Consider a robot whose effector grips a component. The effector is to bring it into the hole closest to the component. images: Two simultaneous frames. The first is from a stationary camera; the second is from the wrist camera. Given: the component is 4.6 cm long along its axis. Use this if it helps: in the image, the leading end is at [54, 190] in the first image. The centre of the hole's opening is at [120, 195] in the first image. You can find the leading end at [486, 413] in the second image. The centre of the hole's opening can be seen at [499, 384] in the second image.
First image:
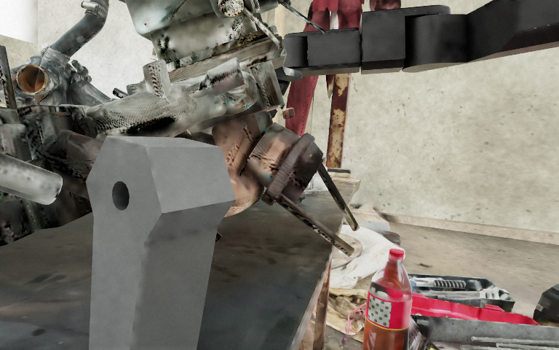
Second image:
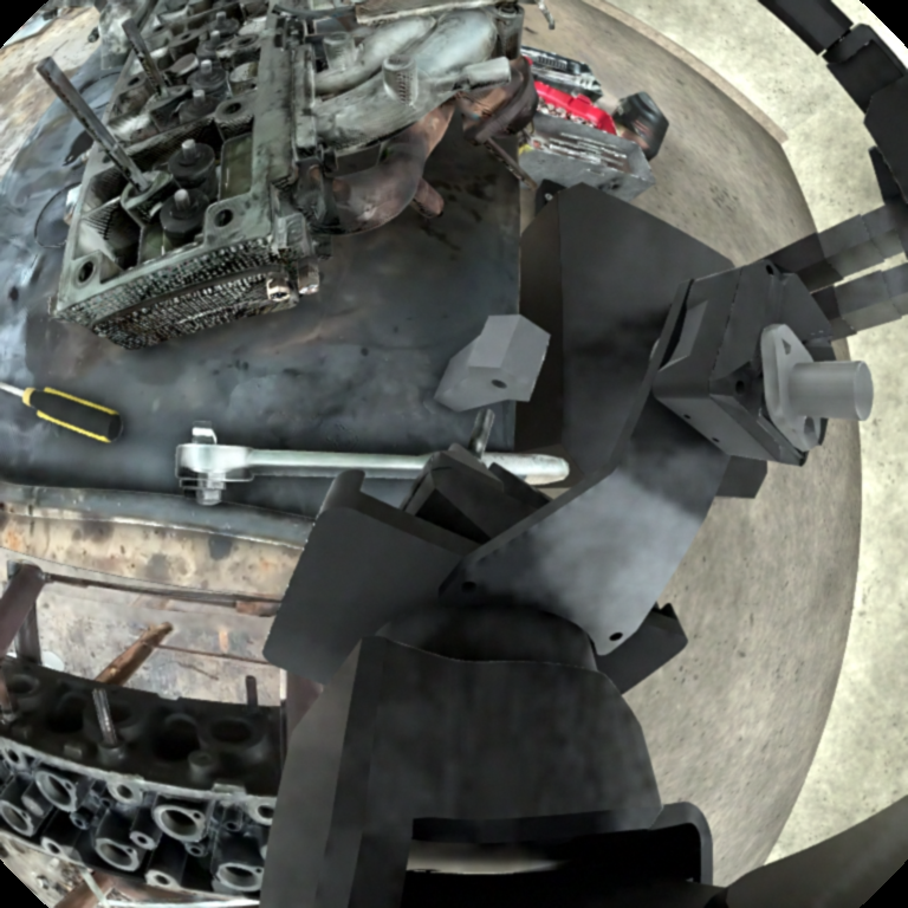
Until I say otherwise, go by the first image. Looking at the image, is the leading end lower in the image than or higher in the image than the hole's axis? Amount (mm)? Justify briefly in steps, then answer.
Leading end at [54, 190], hole at [120, 195]
Gap along the axis ≈ 18.5 mm
Pushed straight in, it lands at [117, 184]
Its miss has a component of 11.5 px toward the top of the picture
Scale that way ≈ 3.3 px/mm
Offset = 11.5 / 3.3 = 3.5 mm
Final answer: higher, 3.5 mm
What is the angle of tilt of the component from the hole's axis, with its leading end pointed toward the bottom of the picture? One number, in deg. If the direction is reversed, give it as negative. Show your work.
Leading end at [54, 190]
10 mm back along its center line: [14, 176]
If it were straight, that would be at [11, 194]
The difference has a component of 17.7 px toward the top of the picture
At about 4.15 px/mm, that's 17.7 / 4.15 = 4.3 mm
Its rear end leans asin(4.3 / 10) = 25° that way, so its leading end points toward the bottom of the picture
Final answer: 25
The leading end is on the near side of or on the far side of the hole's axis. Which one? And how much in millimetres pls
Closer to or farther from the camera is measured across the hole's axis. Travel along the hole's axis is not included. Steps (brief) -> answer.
The first image: leading end at [54, 190], hole at [120, 195]
The second image: leading end at [486, 413], hole at [499, 384]
Let g be the gap along the axis, d the offset away from the first image's camera, and s the offset downward in the first image
s ≈ -3.5 mm
In the first image it looks 15.8 mm out along the axis: 0.83 g + 0.56 d + 0.01 s = 15.8
In the second image it looks -0.4 mm across the axis (right is positive): -1.0 d - 0.09 s = -0.4
Solving: g = 18.6 mm, d = 0.7 mm
Final answer: far side, 0.7 mm
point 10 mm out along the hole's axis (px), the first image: [88, 199]
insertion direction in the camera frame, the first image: [0.54, -0.06, 0.84]
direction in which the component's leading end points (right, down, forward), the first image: [0.52, 0.37, 0.77]
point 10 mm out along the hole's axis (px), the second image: [492, 401]
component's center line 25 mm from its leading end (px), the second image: [474, 452]
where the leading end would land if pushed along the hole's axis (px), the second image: [499, 381]
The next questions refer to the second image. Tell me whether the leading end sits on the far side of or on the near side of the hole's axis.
near side
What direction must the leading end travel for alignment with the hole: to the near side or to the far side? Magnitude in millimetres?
far side, 3.5 mm
